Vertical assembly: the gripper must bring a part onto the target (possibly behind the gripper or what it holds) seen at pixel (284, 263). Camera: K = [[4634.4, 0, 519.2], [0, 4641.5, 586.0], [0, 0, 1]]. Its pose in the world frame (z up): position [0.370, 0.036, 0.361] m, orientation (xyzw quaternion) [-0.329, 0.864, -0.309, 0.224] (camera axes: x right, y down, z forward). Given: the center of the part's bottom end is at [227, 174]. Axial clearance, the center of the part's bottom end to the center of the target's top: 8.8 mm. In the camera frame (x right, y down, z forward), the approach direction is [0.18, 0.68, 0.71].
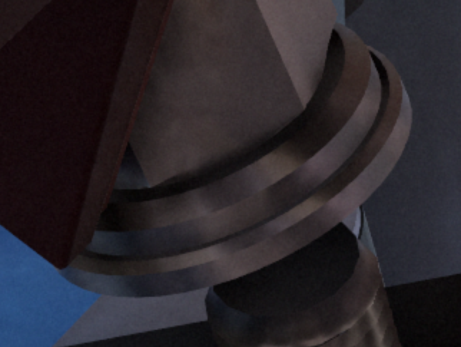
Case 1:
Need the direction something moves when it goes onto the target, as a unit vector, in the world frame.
[0.00, 0.00, -1.00]

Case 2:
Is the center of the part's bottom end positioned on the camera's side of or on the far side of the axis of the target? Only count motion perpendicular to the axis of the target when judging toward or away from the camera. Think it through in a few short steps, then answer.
Leading end at [227, 174], target at [284, 263]
Gap along the axis ≈ 8.8 mm
Pushed straight on, it lands at [251, 253]
Its miss has a component of 19.3 px away from the camera
Scale that way ≈ 7.91 px/mm
Offset = 19.3 / 7.91 = 2.4 mm
=> far side

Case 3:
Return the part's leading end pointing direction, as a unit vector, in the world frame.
[-0.21, -0.02, -0.98]

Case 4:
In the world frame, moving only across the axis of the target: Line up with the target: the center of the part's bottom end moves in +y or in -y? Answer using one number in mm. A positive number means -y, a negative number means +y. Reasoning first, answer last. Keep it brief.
Move right ≈ 2.4 mm, along [-0.51, -0.86, 0.00]
Move away from the camera ≈ -2.4 mm, along [0.86, -0.51, 0.00]
y: 2.4 × -0.86 + -2.4 × -0.51 = -0.8 mm
=> +0.8

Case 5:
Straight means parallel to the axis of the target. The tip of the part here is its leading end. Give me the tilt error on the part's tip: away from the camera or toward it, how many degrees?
Toward the camera, 10°

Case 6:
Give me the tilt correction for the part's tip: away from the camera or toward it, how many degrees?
Away from the camera, 10°

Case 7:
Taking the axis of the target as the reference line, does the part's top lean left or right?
left

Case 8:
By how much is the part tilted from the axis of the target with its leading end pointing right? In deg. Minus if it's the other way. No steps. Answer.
+7

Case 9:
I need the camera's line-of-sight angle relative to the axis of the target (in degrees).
49°

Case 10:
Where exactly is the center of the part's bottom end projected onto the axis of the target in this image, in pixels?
[260, 184]

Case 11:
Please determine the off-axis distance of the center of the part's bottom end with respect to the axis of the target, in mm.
3.4 mm
